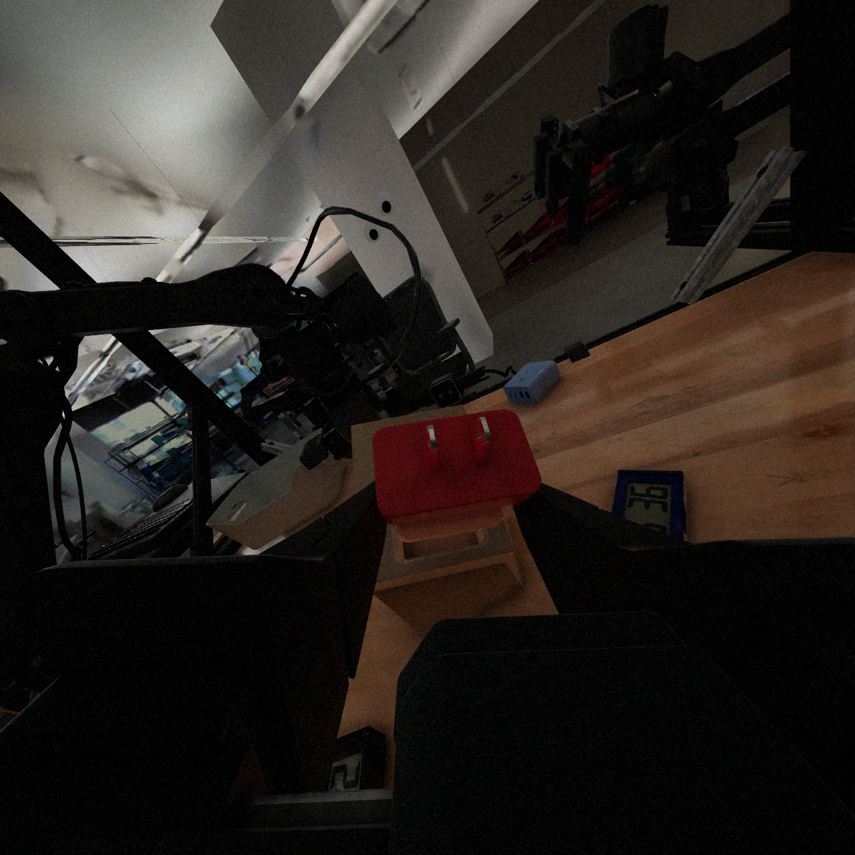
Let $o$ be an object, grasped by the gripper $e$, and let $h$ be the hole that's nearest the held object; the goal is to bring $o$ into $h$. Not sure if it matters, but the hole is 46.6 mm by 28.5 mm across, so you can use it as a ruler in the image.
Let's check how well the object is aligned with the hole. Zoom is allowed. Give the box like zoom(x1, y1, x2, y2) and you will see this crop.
zoom(310, 310, 620, 620)
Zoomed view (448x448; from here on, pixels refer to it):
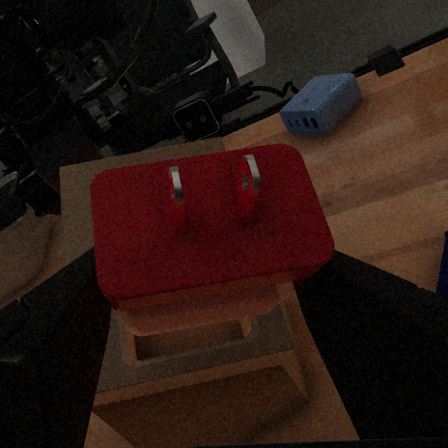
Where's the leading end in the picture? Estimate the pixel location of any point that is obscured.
(194, 280)
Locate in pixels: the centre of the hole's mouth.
(184, 310)
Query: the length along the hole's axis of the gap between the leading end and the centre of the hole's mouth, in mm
35.0 mm
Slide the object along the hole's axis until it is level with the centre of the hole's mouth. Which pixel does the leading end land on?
(195, 312)
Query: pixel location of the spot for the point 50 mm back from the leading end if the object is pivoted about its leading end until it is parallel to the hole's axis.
(192, 199)
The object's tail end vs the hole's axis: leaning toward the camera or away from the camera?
toward
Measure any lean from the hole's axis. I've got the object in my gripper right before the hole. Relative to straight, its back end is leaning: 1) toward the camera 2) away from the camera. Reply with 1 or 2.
1
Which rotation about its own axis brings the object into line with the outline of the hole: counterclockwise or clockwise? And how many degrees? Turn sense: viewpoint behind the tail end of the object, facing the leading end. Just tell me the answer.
counterclockwise, 1°
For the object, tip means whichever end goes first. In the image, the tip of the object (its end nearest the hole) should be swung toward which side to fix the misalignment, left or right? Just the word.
right
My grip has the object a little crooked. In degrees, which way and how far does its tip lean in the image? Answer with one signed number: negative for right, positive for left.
3°
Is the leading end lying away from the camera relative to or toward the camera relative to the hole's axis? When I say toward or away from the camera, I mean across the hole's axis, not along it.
toward
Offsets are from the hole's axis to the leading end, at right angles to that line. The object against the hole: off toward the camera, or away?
toward the camera
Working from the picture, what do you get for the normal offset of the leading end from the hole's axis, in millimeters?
4.4 mm
